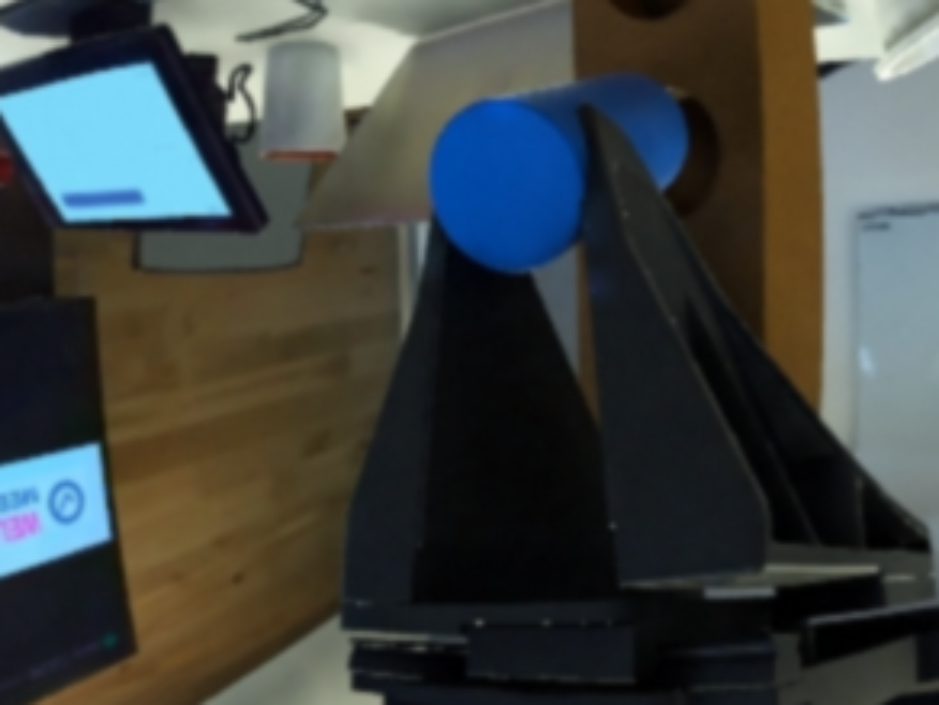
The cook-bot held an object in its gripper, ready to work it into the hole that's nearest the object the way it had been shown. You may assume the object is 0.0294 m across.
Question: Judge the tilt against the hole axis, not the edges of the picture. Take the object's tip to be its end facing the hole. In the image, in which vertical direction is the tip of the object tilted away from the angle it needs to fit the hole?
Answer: Up
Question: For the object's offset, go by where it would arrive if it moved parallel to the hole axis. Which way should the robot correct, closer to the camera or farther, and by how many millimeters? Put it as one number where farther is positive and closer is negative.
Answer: +3.4 mm
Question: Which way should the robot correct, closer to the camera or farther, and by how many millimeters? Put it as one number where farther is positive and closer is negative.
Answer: +3.4 mm
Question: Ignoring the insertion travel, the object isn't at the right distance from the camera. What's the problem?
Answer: It's too close to the camera.
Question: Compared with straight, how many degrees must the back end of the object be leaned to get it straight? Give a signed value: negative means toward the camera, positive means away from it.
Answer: +15.7°
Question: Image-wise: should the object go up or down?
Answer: Down
